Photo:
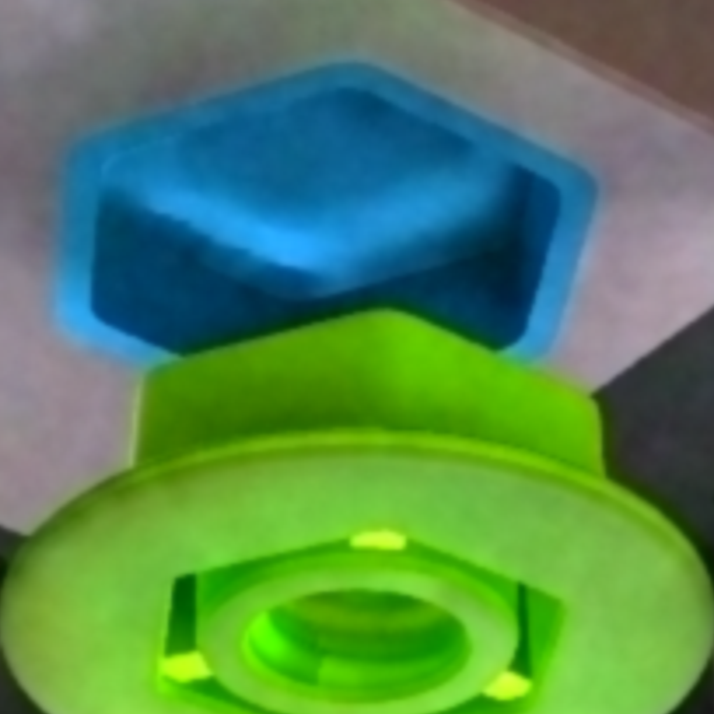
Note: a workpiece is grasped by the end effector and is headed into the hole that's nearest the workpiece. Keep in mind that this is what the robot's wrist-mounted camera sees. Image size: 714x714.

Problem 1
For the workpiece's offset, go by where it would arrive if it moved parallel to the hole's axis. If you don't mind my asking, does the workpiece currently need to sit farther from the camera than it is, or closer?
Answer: closer
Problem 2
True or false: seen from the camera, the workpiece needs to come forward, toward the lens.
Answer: True
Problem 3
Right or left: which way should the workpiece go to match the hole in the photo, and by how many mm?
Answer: Left, 1.9 mm
